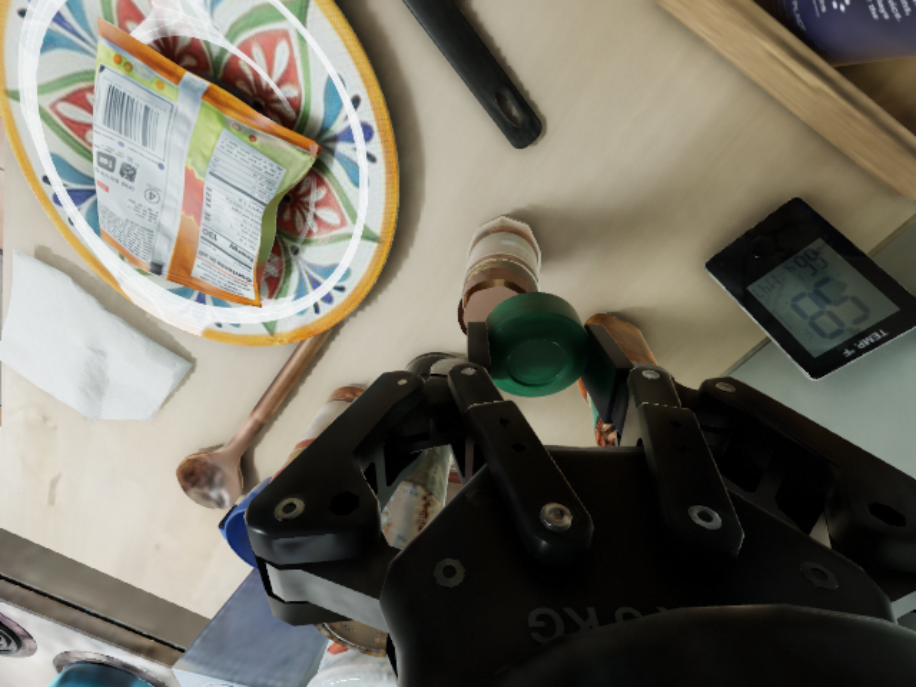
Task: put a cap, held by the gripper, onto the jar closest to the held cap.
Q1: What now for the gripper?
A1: Swing the cap's tail end 6.0° left and 8.2° closer to the camera, pivoting on its leading end. Shift the cap 15 mm left. Then guide it straight on.
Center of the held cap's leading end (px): (531, 334)
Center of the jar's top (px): (495, 316)
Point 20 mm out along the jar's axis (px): (493, 337)
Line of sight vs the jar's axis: 25.2°
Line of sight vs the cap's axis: 36.4°
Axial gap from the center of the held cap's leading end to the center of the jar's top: 18 mm
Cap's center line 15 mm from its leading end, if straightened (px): (531, 352)
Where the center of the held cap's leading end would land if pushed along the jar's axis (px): (530, 315)
